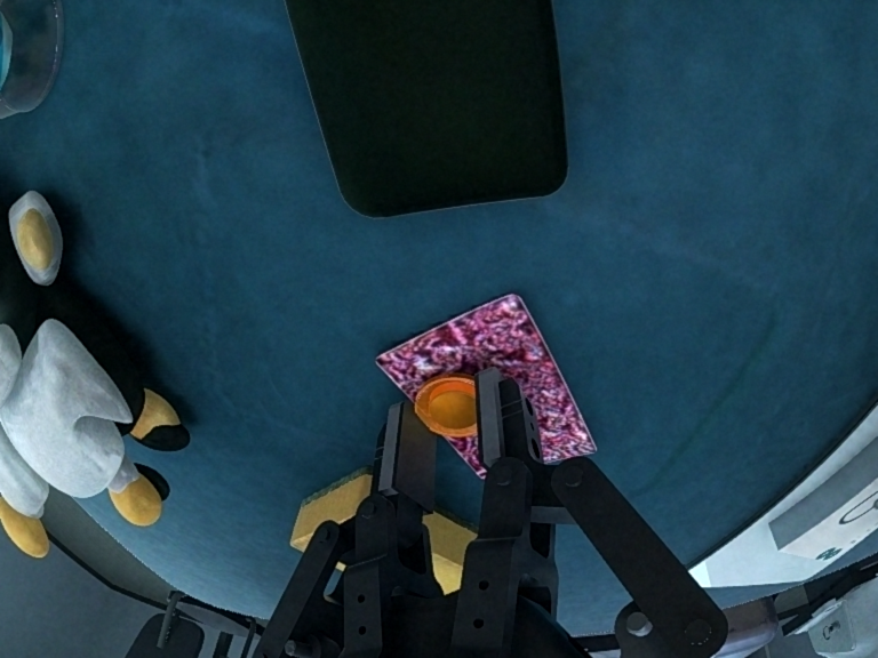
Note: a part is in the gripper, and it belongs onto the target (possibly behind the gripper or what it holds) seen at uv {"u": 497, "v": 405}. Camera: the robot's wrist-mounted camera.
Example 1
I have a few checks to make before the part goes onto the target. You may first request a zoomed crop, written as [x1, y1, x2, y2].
[160, 120, 610, 570]
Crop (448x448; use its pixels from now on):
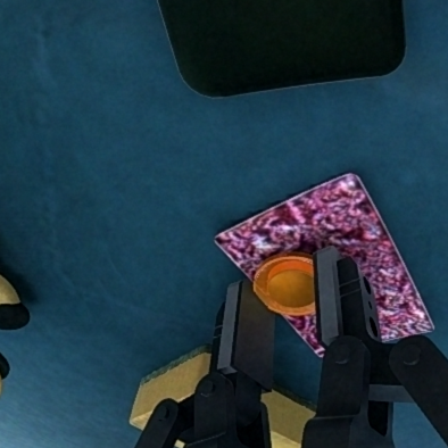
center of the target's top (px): (335, 284)
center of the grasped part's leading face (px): (294, 280)
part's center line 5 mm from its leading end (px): (294, 289)
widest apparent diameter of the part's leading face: 80 px
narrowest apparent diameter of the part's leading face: 56 px
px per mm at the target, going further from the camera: 1.8
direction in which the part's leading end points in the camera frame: [0.08, -0.58, 0.81]
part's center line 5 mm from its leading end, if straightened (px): (293, 289)
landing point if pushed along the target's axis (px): (296, 265)
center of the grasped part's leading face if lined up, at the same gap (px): (335, 298)
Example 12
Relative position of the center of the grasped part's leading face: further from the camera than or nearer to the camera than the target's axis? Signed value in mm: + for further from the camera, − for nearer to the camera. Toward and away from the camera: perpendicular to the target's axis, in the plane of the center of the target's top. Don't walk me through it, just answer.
-9.2
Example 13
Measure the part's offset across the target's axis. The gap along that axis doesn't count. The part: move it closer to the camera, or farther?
Farther
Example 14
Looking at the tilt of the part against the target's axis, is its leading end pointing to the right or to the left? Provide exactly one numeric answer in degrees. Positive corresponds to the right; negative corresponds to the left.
-0.8
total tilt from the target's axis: 0.8°
